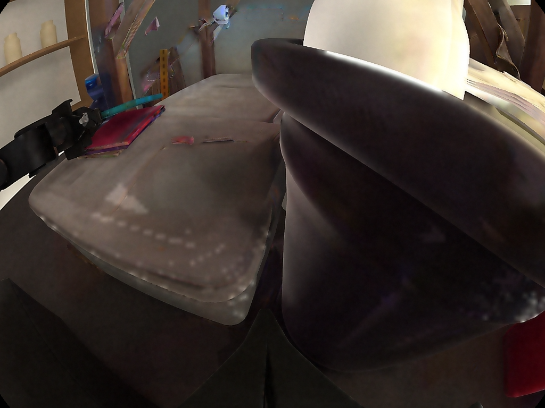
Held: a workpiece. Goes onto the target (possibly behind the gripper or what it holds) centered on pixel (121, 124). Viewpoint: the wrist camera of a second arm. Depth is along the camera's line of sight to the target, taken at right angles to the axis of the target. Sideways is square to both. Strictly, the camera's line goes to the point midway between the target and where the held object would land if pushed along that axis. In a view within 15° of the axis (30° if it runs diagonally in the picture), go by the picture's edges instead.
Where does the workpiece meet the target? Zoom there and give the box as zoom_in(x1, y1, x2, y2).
zoom_in(20, 20, 190, 190)
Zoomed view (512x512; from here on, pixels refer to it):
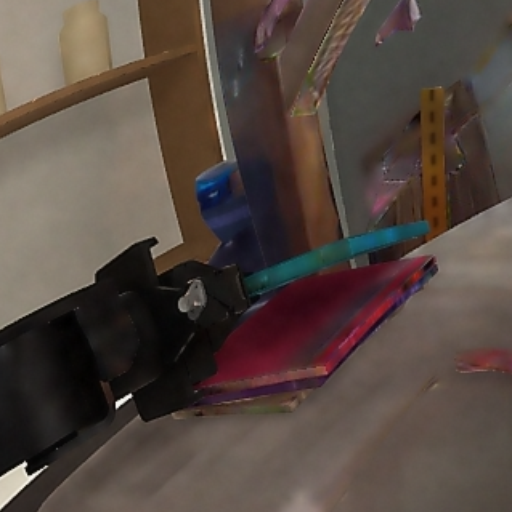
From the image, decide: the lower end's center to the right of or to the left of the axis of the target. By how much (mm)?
right, 4 mm
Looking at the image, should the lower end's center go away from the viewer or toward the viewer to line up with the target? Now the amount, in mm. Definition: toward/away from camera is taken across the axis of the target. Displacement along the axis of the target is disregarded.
Can't tell exactly from this view: somewhere between 2 mm away and 20 mm away. A closer look or another angle would help.
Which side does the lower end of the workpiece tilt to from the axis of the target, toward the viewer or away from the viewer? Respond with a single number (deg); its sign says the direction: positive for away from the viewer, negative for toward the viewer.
-15
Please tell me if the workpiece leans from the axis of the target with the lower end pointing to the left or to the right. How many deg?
right, 1°
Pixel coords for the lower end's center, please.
[301, 276]
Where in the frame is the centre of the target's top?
[306, 313]
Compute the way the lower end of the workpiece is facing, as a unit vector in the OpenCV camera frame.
[0.13, 0.84, 0.53]
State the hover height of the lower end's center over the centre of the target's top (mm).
33 mm
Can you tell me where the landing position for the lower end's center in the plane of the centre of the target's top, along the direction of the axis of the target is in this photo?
[311, 314]
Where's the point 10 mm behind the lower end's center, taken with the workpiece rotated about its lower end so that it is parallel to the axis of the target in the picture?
[298, 265]
